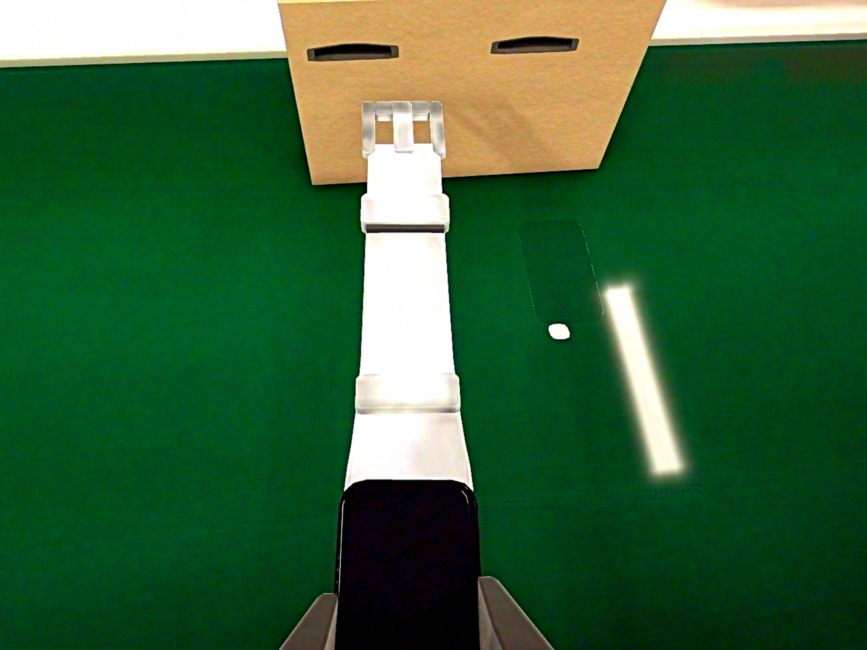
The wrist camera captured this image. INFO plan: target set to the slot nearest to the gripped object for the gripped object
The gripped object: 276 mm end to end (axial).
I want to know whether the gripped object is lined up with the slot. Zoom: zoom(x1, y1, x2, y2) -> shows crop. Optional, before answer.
zoom(170, 0, 640, 470)
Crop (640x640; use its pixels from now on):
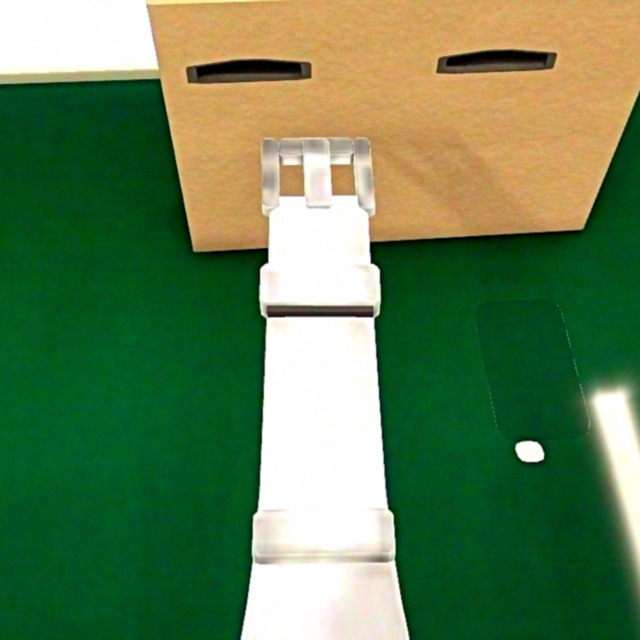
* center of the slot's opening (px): (249, 70)
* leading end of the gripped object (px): (316, 139)
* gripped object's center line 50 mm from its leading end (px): (314, 360)
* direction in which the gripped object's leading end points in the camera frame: [-0.02, -0.89, 0.46]
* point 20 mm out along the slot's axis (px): (254, 139)
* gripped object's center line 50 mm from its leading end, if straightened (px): (344, 360)
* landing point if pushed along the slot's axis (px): (304, 41)
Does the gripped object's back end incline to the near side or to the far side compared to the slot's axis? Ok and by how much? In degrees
near side, 1 degree
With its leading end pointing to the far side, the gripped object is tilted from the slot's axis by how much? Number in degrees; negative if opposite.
1
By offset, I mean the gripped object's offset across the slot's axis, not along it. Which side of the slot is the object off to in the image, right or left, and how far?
Right, 12 mm
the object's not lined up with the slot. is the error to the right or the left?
to the right
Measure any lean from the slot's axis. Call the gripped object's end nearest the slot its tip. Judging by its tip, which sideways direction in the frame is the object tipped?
Right
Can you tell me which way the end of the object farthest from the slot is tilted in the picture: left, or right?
Left
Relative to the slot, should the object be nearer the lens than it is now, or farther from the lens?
Farther
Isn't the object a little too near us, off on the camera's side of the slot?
Yes
